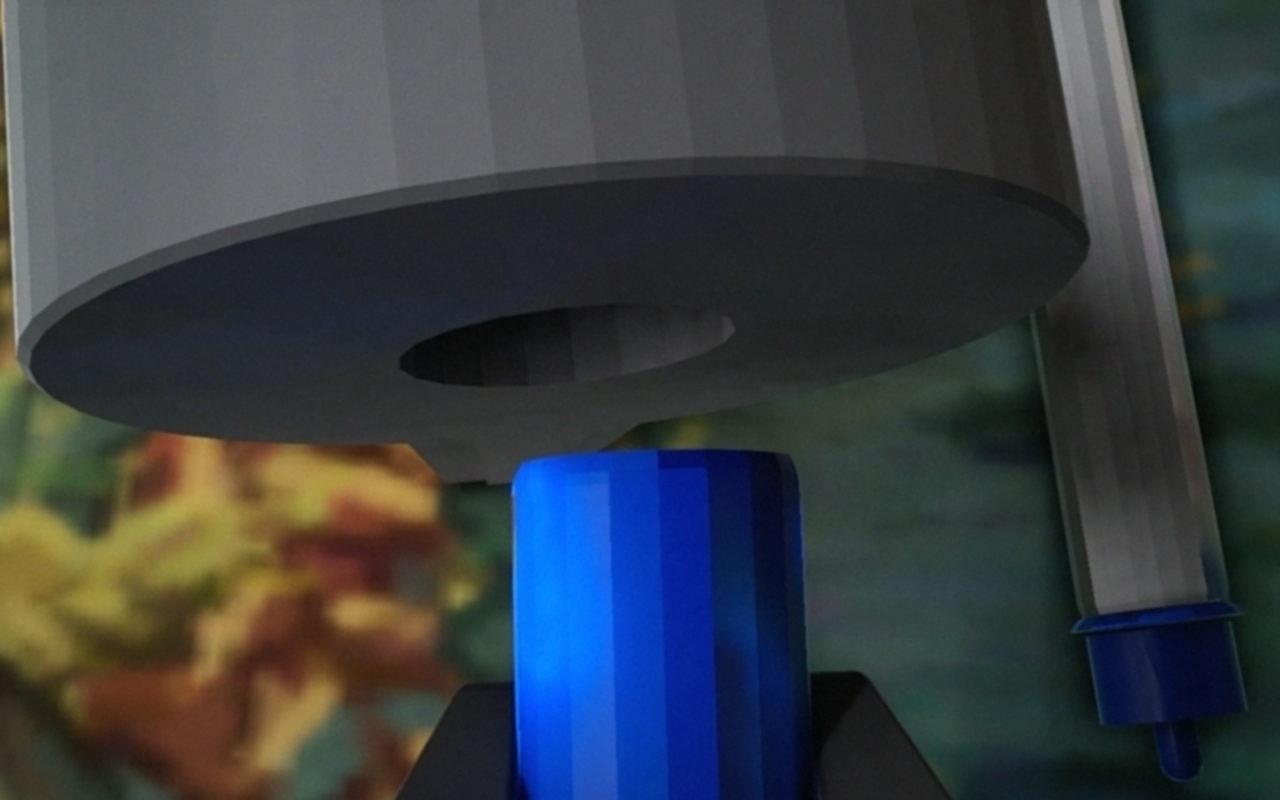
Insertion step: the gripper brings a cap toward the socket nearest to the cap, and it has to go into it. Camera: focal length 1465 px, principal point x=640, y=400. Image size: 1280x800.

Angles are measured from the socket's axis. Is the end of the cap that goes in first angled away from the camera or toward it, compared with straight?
toward
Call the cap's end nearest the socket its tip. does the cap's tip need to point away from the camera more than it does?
yes
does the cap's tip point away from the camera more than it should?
no
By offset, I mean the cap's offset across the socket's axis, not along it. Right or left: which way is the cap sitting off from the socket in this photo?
right
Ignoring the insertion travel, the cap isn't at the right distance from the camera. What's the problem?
It's too close to the camera.
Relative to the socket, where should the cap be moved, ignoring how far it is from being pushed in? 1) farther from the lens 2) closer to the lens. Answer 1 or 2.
1
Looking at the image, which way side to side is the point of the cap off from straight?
Right
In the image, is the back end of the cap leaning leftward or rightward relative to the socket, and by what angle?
Leftward, 5°
